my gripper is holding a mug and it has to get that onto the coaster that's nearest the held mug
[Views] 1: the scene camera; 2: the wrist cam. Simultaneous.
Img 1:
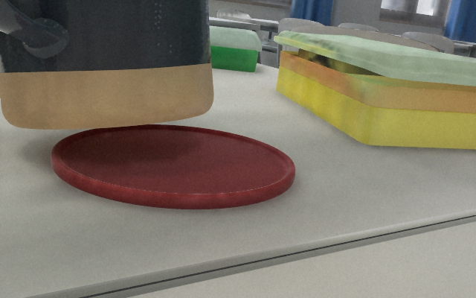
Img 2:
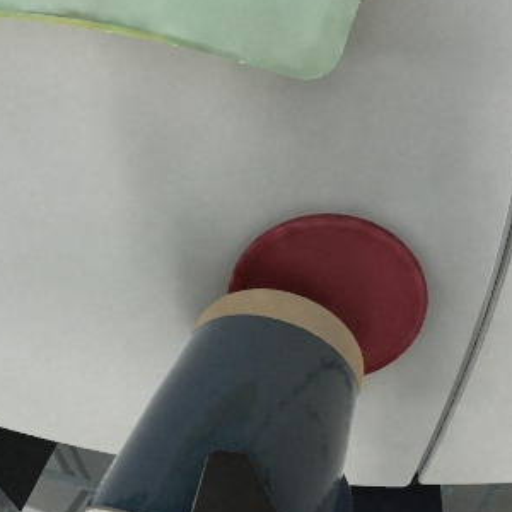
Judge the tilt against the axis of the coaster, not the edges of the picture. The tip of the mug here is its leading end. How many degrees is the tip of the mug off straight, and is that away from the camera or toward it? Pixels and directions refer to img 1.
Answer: 7°, toward the camera
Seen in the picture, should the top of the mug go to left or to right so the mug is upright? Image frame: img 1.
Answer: right
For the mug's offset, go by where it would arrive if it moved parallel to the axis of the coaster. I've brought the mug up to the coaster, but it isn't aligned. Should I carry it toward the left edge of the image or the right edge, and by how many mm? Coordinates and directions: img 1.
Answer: The right edge, 24.6 mm
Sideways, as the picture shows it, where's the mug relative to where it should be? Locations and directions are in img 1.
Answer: Too far left
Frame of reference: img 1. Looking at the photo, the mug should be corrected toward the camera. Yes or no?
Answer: Yes
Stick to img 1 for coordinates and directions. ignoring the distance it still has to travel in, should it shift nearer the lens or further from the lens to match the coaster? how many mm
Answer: nearer the lens, 11.2 mm
